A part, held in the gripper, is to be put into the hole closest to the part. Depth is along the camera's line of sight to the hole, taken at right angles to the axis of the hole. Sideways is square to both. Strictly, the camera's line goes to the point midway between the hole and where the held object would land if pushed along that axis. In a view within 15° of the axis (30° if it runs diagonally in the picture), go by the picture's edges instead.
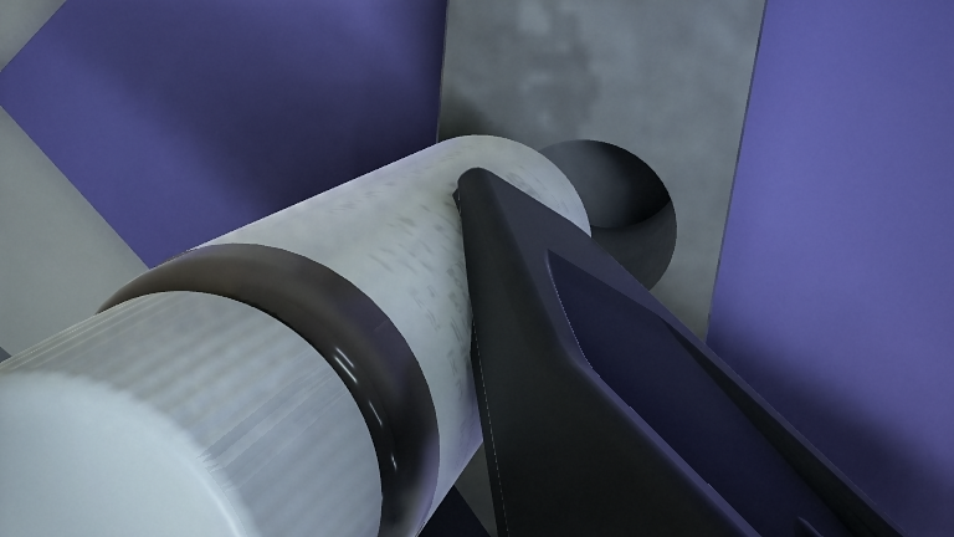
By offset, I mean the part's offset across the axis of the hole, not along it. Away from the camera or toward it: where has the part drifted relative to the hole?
Toward it
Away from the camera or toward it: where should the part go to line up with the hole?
Away from it
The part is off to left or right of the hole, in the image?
Left
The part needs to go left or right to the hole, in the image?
Right
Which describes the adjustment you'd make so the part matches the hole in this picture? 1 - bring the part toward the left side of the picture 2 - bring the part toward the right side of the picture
2
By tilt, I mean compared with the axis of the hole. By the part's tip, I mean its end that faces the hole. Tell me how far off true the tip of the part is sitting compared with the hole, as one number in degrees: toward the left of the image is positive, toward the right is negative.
-6.0°
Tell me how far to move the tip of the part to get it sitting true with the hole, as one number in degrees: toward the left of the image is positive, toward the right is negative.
6.0°
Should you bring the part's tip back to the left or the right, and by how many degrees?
The left, 6.0°
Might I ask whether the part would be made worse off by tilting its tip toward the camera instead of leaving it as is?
No
